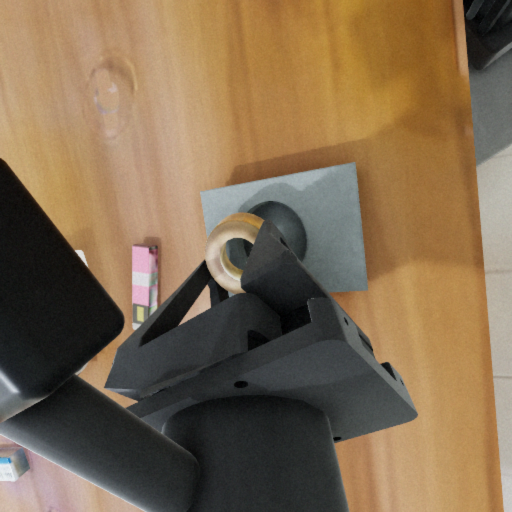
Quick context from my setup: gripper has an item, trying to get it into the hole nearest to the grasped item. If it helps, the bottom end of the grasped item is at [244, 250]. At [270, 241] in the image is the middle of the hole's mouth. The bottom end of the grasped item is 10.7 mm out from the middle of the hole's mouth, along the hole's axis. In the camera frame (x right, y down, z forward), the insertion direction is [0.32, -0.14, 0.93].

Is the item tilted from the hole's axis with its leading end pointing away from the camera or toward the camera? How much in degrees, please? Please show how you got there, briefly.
Leading end at [244, 250]
10 mm back along its center line: [241, 256]
If it were straight, that would be at [238, 252]
The difference has a component of 0.8 px toward the camera
At about 1.6 px/mm, that's 0.8 / 1.6 = 0.5 mm
Its rear end leans asin(0.5 / 10) = 3° that way, so its leading end points away from the camera
Answer: Away, 3°
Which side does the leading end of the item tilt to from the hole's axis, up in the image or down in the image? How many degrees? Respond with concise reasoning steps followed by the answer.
Leading end at [244, 250]
10 mm back along its center line: [241, 256]
If it were straight, that would be at [238, 252]
The difference has a component of 4.6 px down in the image
At about 1.74 px/mm, that's 4.6 / 1.74 = 2.6 mm
Its rear end leans asin(2.6 / 10) = 15° that way, so its leading end points up in the image
Answer: Up, 15°
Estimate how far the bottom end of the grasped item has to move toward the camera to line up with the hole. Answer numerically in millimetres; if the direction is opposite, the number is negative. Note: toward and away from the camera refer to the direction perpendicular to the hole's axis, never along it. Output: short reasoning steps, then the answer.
Leading end at [244, 250], hole at [270, 241]
Gap along the axis ≈ 10.7 mm
Pushed straight in, it lands at [250, 248]
Its miss has a component of 20.5 px away from the camera
Scale that way ≈ 1.5 px/mm
Offset = 20.5 / 1.5 = 13.7 mm
Answer: 13.7
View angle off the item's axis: 24°
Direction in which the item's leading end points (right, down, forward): [0.18, -0.37, 0.91]
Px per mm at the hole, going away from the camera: 1.5
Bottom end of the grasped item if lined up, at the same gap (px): [265, 243]
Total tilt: 16°
